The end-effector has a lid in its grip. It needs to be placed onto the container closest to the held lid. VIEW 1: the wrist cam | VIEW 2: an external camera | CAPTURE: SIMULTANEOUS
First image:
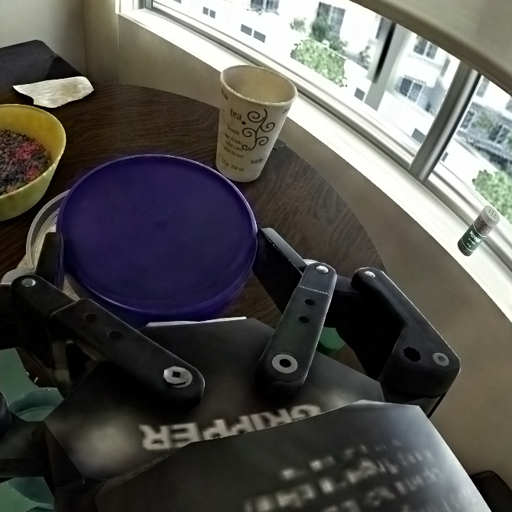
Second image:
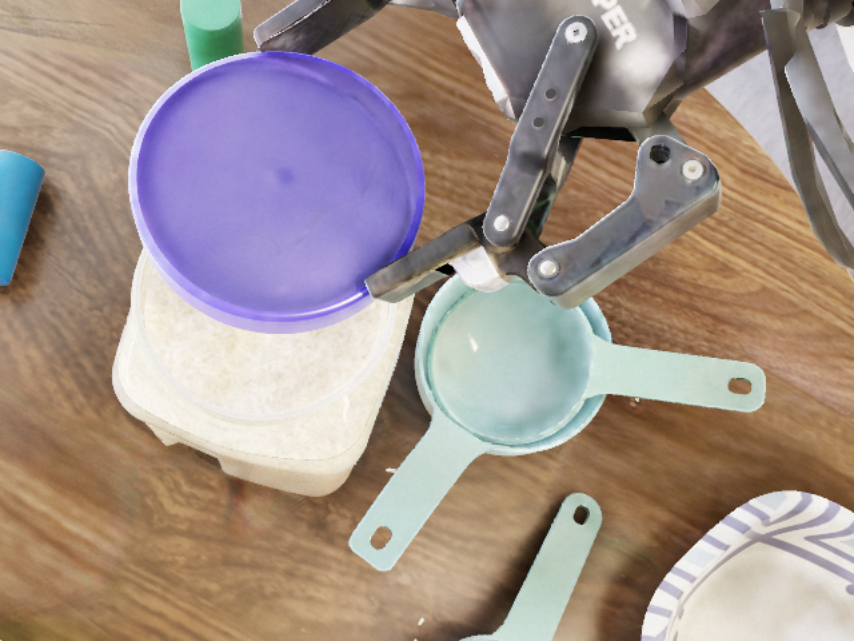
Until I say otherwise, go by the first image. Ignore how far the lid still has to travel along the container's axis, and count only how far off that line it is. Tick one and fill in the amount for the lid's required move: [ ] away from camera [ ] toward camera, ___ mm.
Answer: Away from camera, 12.2 mm

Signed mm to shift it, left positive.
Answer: 25.7 mm

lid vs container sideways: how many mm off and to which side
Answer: 25.7 mm, right
